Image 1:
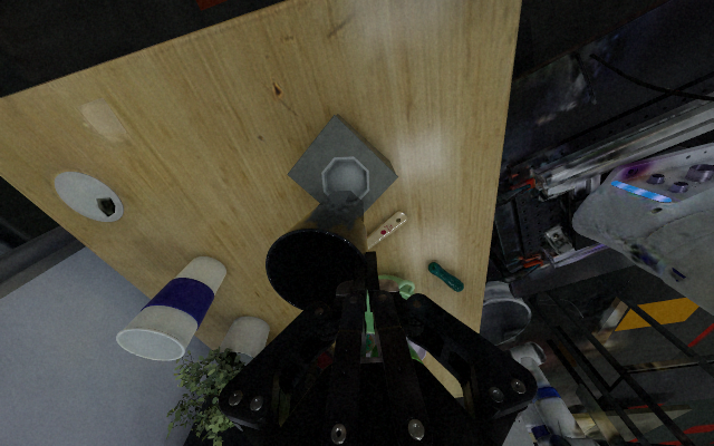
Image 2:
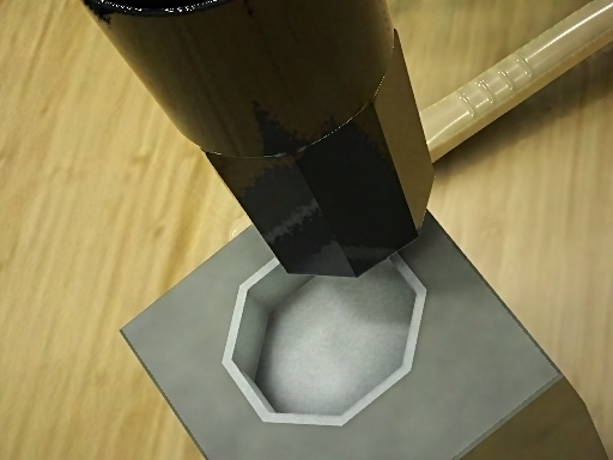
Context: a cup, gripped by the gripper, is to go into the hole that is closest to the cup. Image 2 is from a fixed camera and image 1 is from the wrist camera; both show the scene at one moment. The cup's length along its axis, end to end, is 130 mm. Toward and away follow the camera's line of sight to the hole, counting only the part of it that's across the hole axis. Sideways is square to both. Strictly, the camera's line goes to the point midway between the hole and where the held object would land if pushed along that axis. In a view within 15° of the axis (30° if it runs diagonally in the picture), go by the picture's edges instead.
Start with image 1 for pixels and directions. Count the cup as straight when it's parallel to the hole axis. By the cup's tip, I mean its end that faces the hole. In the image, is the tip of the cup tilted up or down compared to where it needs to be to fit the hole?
up
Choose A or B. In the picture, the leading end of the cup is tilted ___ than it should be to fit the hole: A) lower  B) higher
B
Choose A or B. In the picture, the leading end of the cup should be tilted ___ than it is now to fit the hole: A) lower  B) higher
A
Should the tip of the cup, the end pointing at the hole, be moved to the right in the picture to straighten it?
No
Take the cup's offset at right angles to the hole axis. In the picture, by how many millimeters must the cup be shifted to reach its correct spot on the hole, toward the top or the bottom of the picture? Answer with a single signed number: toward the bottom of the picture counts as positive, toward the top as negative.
-34.0 mm
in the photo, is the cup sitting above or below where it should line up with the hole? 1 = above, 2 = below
2
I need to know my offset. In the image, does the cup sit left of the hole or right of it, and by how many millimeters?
Left of it, 1.7 mm
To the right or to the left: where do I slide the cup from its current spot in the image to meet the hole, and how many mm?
To the right, 1.7 mm
